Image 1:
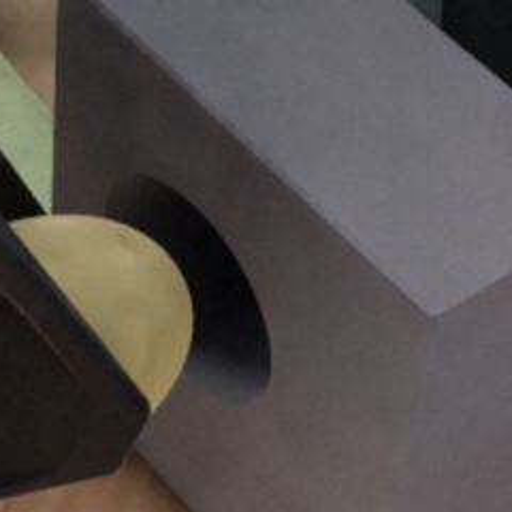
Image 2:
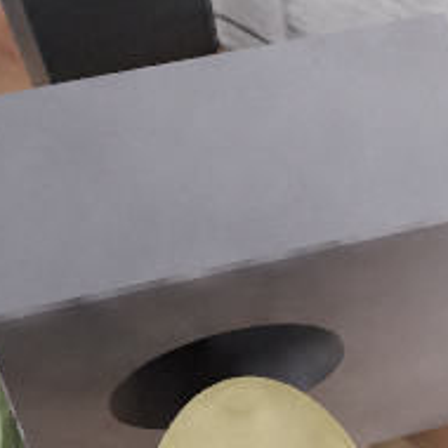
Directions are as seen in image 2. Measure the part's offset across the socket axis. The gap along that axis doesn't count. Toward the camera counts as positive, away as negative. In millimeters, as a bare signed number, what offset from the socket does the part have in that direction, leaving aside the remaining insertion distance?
4.0

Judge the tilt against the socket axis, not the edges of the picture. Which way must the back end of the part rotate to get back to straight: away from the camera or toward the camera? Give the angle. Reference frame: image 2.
Away from the camera, 3°

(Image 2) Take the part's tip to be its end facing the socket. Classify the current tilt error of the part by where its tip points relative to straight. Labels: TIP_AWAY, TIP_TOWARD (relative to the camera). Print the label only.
TIP_AWAY
